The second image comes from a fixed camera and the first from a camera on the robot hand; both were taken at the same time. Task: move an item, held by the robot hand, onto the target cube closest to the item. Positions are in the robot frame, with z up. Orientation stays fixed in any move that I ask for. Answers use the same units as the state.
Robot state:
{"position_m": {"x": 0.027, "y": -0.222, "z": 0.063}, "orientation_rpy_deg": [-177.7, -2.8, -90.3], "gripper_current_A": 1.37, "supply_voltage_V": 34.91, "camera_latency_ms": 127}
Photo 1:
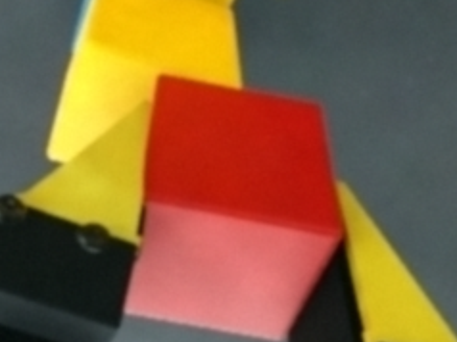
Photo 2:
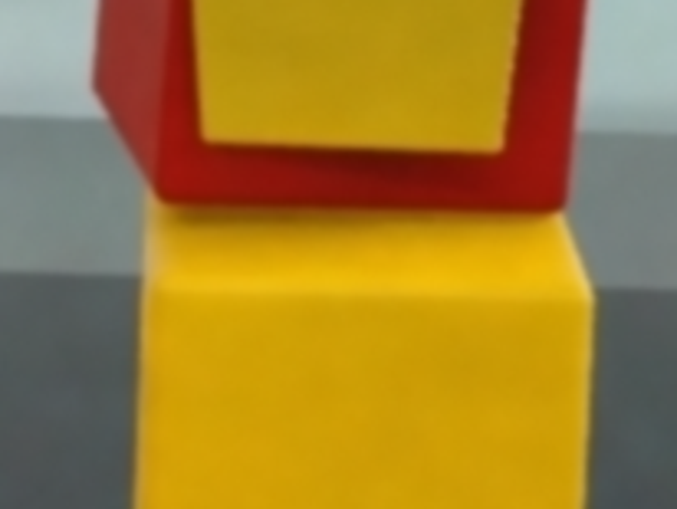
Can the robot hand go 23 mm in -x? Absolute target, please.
{"x": 0.004, "y": -0.222, "z": 0.063}
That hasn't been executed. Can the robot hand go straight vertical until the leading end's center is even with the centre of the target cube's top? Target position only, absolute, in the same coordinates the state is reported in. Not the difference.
{"x": 0.027, "y": -0.222, "z": 0.061}
